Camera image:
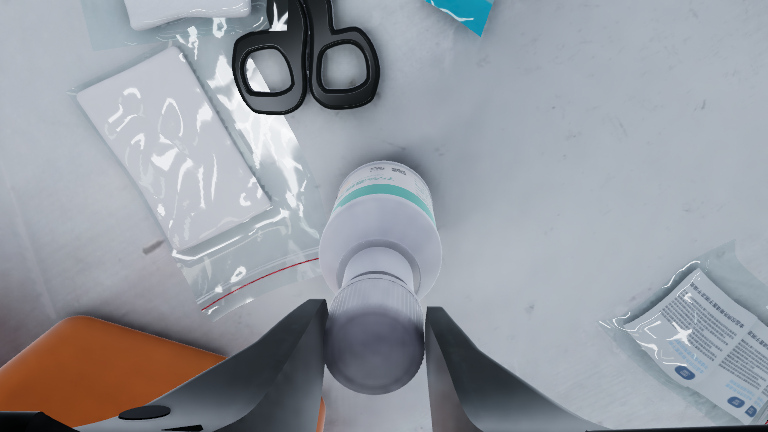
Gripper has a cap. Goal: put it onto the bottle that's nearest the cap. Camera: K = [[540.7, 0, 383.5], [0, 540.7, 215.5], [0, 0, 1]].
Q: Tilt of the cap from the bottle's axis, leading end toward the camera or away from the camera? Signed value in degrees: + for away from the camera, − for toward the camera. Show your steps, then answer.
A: Leading end at (375, 317)
20 mm back along its center line: (372, 351)
If it were straight, that would be at (373, 356)
The difference has a component of 4.5 px toward the camera
At about 3.28 px/mm, that's 4.5 / 3.28 = 1.4 mm
Its back end leans asin(1.4 / 20) = 4° that way, so its leading end points away from the camera
Final answer: 4
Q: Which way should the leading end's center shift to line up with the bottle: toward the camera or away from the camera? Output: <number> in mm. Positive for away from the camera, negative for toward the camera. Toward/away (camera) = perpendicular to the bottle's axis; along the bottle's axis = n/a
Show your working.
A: Leading end at (375, 317), bottle at (376, 305)
Gap along the axis ≈ 3.0 mm
Pushed straight on, it lands at (376, 312)
Its miss has a component of 7.8 px away from the camera
Scale that way ≈ 2.94 px/mm
Offset = 7.8 / 2.94 = 2.7 mm
Final answer: -2.7
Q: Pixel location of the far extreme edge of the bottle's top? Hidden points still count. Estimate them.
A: (374, 338)
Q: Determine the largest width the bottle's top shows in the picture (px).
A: 76 px
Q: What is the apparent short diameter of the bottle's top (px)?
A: 67 px
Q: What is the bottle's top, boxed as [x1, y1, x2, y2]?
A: [338, 270, 414, 338]
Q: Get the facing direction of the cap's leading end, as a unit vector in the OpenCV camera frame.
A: [0.03, -0.26, 0.97]
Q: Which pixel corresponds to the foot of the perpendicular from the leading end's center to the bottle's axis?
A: (376, 309)
